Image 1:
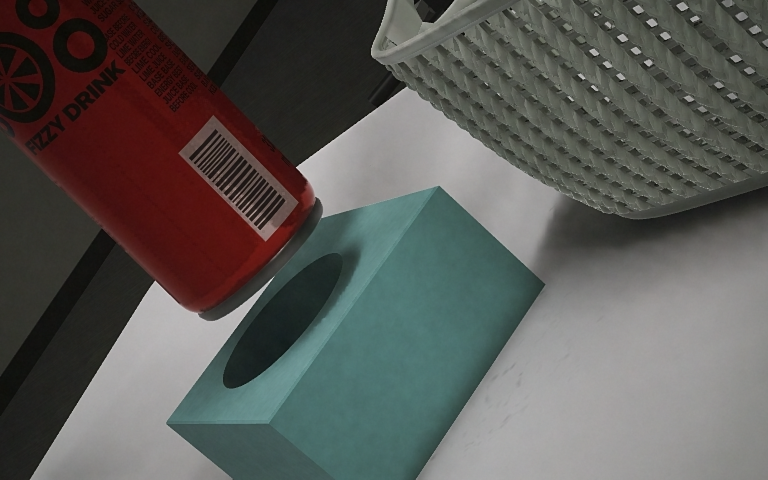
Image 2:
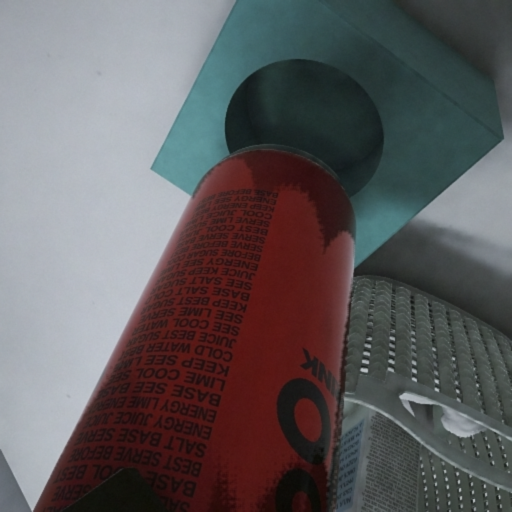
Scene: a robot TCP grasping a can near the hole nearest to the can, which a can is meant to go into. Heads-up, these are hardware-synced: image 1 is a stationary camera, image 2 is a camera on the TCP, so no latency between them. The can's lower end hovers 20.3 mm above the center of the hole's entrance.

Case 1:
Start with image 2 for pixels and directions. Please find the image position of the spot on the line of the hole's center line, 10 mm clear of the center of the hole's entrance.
[294, 154]

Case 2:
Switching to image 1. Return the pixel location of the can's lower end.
[265, 263]

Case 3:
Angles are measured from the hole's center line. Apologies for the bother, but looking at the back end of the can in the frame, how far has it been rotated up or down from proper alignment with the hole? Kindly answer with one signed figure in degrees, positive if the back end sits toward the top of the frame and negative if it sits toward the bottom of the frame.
+4.0°

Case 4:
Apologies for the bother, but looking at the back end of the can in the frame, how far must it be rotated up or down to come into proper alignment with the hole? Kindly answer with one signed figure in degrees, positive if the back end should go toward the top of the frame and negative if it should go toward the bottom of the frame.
-4.0°

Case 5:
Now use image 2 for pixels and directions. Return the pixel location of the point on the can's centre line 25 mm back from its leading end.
[262, 255]

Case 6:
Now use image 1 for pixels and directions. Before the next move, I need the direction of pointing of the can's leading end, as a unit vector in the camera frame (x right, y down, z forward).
[0.68, 0.70, 0.22]

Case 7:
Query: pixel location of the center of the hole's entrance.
[282, 319]

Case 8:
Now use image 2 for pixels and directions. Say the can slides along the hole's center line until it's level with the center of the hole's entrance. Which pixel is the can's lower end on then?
[288, 179]

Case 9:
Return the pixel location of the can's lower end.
[275, 209]

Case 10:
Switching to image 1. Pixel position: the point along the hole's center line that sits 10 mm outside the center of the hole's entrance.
[260, 300]

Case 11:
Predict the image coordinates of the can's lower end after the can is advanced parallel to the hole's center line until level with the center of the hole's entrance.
[311, 303]

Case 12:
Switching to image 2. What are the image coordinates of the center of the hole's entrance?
[301, 140]

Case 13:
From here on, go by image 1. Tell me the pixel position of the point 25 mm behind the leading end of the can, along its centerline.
[211, 208]

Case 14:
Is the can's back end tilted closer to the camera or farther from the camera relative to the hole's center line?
farther

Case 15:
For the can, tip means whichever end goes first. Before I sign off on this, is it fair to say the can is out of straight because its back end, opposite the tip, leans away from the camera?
Yes

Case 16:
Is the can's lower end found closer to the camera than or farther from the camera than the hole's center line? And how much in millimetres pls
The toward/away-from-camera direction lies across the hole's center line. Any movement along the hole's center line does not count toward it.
14.1 mm closer

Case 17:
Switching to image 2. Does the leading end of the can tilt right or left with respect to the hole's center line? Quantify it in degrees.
5.0° left
